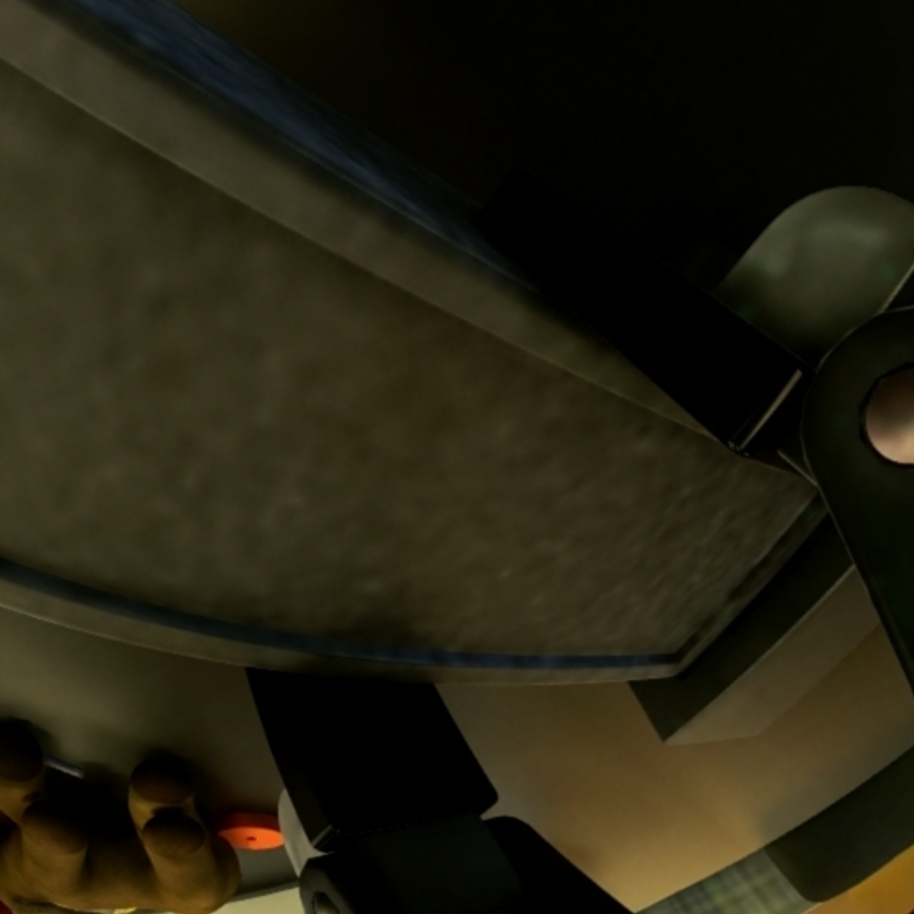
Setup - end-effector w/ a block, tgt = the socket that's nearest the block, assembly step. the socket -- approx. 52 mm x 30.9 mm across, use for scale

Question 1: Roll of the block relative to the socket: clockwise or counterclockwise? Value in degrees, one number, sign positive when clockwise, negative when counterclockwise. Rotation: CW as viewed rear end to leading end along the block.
-1

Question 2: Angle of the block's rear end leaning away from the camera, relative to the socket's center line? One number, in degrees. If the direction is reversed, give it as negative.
-5

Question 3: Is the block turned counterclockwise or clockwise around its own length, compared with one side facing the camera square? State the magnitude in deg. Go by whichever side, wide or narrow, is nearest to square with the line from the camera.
Clockwise, 31°
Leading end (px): (722, 531)
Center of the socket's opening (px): (730, 533)
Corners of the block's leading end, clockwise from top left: (757, 386), (864, 478), (682, 675), (604, 568)
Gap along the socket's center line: 3 mm
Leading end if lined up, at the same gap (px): (722, 530)
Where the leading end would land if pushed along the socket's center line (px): (730, 534)
